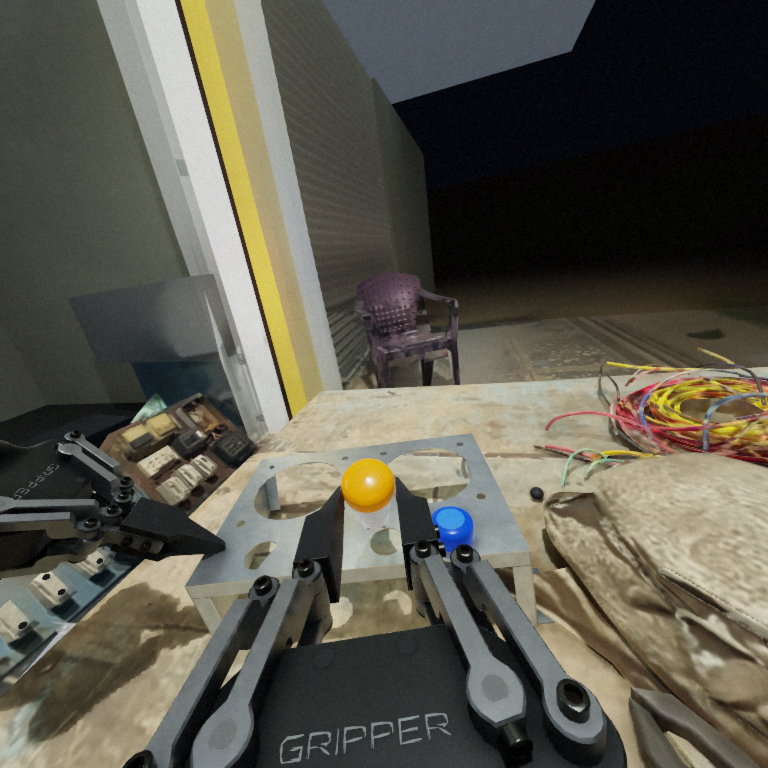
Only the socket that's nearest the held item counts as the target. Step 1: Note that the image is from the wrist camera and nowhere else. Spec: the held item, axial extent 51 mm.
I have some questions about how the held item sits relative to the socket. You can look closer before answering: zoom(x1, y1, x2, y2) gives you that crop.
zoom(280, 400, 460, 580)
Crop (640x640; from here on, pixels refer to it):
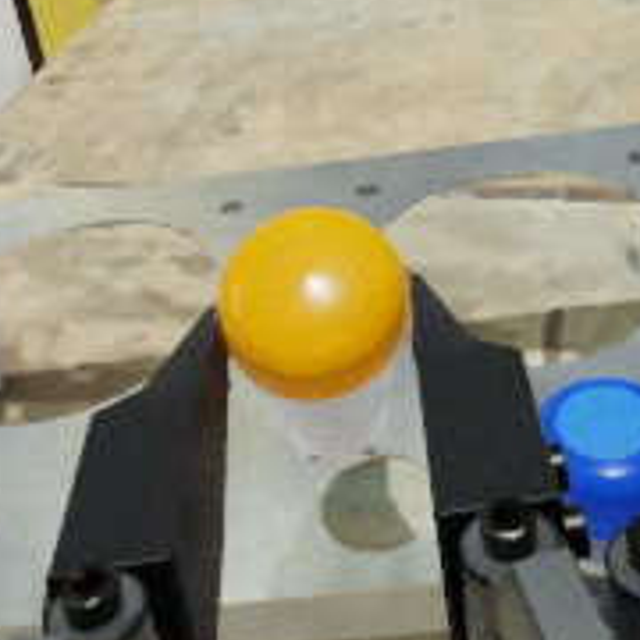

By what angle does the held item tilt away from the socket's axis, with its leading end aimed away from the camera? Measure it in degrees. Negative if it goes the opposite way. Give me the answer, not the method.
+24.0

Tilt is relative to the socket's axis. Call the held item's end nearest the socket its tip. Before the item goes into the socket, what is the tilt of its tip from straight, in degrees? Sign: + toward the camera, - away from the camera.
-24.0°

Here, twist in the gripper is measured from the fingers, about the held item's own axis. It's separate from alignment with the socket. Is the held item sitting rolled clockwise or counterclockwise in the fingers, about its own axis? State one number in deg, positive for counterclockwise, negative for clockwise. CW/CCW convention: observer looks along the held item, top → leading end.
-1.6

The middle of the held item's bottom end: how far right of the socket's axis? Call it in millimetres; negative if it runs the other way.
-4

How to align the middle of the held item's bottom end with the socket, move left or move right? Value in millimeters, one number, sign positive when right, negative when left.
+4
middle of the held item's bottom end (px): [341, 427]
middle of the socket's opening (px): [380, 501]
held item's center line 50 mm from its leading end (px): [308, 278]
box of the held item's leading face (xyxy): [299, 390, 384, 465]
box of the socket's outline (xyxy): [320, 454, 440, 552]
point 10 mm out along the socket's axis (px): [372, 457]

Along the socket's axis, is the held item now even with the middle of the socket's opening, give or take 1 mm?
no
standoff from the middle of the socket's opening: 18 mm
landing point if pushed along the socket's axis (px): [356, 508]
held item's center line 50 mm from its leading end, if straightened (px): [292, 177]
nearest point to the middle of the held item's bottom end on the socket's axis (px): [365, 420]
